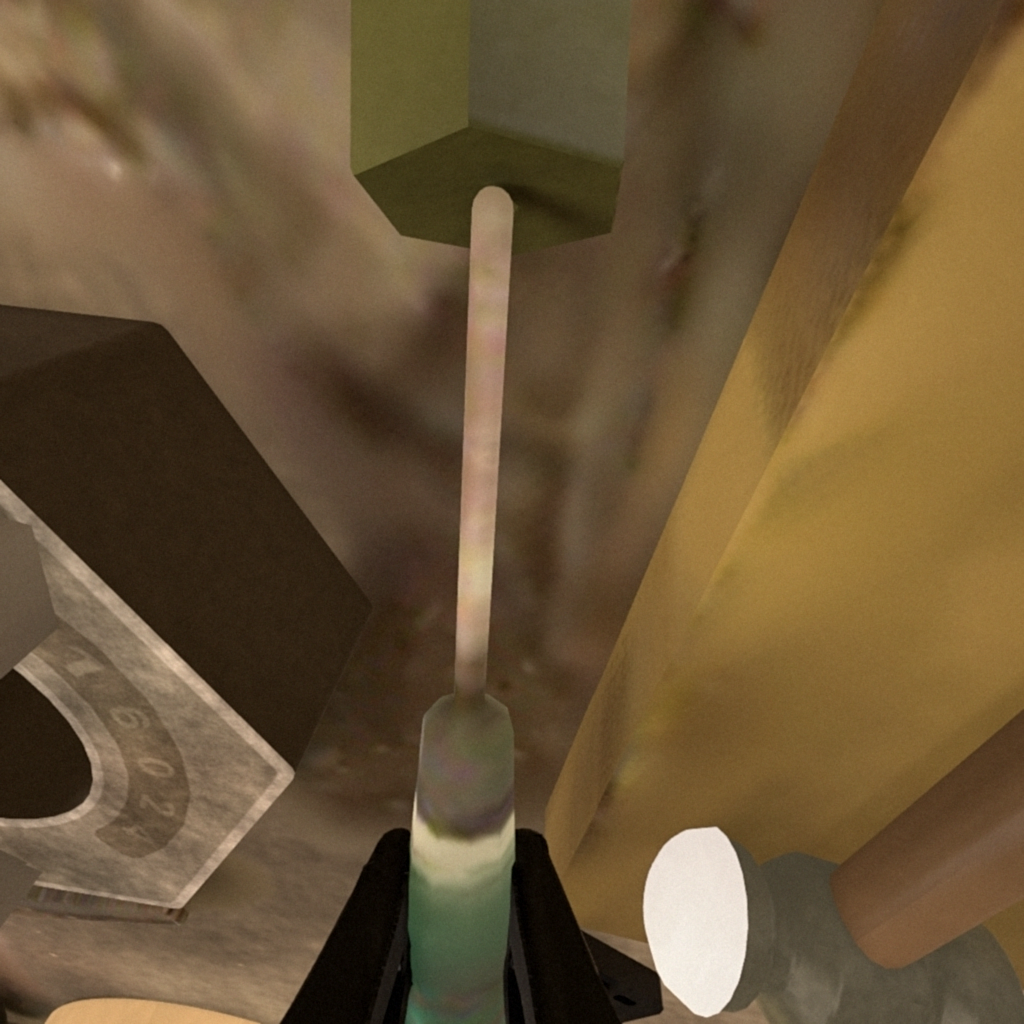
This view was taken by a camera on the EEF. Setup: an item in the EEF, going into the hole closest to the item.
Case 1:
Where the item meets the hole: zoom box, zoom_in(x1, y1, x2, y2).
zoom_in(280, 0, 800, 520)
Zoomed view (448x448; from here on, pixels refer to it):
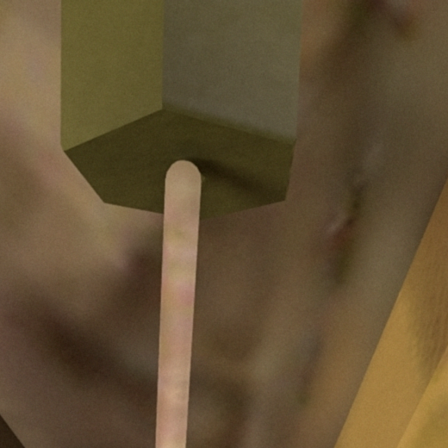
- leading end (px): x=184, y=160

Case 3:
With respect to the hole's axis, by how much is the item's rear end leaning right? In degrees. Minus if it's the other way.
-1

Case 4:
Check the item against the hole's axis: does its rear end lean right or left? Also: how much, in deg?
left, 1 deg
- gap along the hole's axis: 0.5 mm
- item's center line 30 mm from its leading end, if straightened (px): x=176, y=433

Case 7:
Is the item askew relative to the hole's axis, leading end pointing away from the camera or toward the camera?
toward
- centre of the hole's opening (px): x=185, y=178
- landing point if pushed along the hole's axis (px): x=184, y=155

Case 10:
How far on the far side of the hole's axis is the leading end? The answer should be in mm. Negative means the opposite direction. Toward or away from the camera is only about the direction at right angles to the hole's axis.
-5.6

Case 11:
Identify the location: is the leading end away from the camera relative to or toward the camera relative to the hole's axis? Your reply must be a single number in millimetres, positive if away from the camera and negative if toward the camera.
-5.6
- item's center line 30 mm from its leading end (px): x=171, y=422
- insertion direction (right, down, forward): [0.03, -0.99, -0.10]
